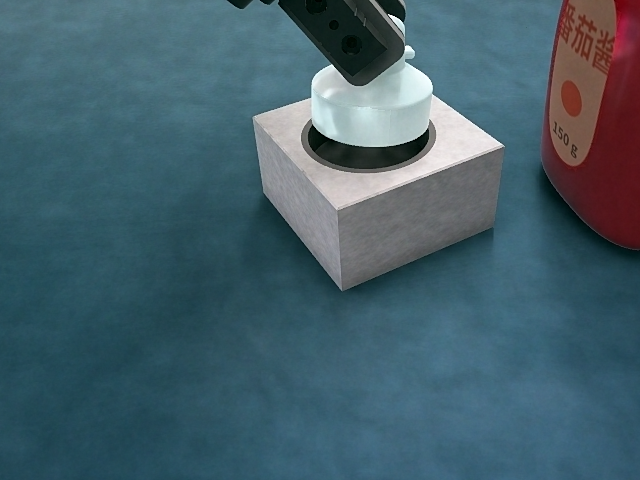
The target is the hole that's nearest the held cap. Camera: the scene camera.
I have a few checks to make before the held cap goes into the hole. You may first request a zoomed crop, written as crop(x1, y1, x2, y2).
crop(270, 30, 480, 240)
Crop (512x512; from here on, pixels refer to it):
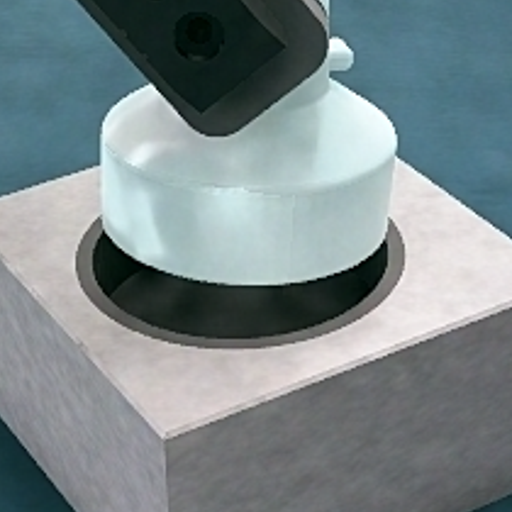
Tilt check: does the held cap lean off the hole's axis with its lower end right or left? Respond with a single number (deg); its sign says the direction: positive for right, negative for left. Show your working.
Lower end at (243, 219)
10 mm back along its center line: (247, 156)
If it were straight, that would be at (242, 159)
The difference has a component of 4.6 px right
At about 6.99 px/mm, that's 4.6 / 6.99 = 0.7 mm
Its top leans asin(0.7 / 10) = 4° that way, so its lower end points left
=> -4
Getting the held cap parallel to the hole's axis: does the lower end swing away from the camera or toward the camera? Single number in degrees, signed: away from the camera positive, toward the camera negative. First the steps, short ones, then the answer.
Lower end at (243, 219)
10 mm back along its center line: (247, 156)
If it were straight, that would be at (242, 159)
The difference has a component of 3.5 px away from the camera
At about 3.5 px/mm, that's 3.5 / 3.5 = 1.0 mm
Its top leans asin(1.0 / 10) = 6° that way, so its lower end points toward the camera
=> +6
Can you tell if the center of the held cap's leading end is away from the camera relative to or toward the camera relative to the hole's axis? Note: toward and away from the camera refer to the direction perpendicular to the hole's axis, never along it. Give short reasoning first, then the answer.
Lower end at (243, 219), hole at (239, 252)
Gap along the axis ≈ 4.3 mm
Pushed straight in, it lands at (244, 244)
Its miss has a component of 8.1 px away from the camera
Scale that way ≈ 3.66 px/mm
Offset = 8.1 / 3.66 = 2.2 mm
=> Away
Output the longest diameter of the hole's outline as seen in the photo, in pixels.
296 px
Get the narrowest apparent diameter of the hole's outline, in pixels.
161 px
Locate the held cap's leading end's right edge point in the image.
(386, 223)
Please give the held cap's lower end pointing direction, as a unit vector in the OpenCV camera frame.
[-0.01, 0.81, 0.58]
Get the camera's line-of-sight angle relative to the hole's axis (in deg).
57 degrees
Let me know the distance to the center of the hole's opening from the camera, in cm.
25.0 cm
